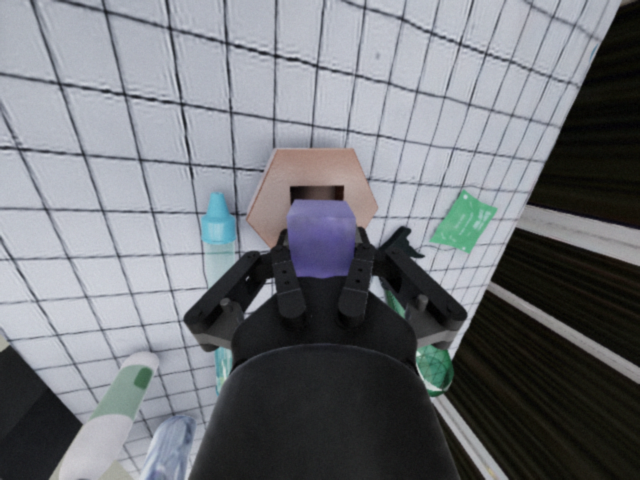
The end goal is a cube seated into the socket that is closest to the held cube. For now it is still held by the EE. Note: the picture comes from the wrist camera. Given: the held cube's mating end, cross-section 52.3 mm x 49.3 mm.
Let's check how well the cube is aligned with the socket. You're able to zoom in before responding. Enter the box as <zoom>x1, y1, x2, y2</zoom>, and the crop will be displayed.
<zoom>250, 150, 380, 280</zoom>
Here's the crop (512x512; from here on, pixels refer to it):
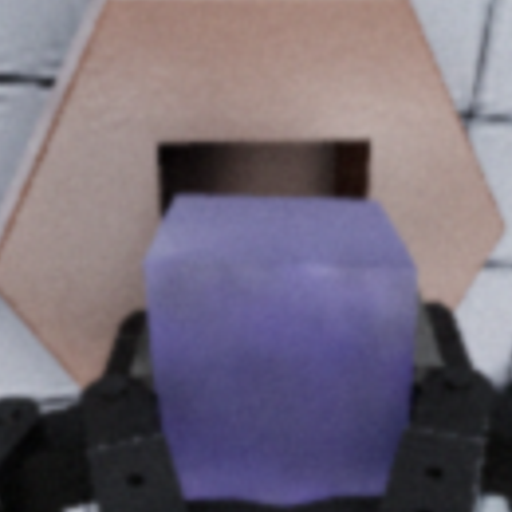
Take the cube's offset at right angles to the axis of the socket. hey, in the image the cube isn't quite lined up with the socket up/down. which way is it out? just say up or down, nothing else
down
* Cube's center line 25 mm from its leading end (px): (276, 335)
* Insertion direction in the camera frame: [-0.27, -0.41, 0.87]
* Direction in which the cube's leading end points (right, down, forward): [0.02, -0.41, 0.91]
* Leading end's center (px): (278, 297)
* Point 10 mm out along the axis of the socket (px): (278, 263)
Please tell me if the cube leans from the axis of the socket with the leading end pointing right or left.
Right
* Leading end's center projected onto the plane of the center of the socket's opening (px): (265, 280)
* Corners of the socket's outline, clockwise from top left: (154, 144), (371, 131), (361, 340), (169, 364)
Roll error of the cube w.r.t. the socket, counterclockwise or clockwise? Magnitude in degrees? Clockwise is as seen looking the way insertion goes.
0.2° counterclockwise
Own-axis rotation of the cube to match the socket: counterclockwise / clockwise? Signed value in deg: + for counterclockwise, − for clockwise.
-0.2
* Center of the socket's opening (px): (267, 251)
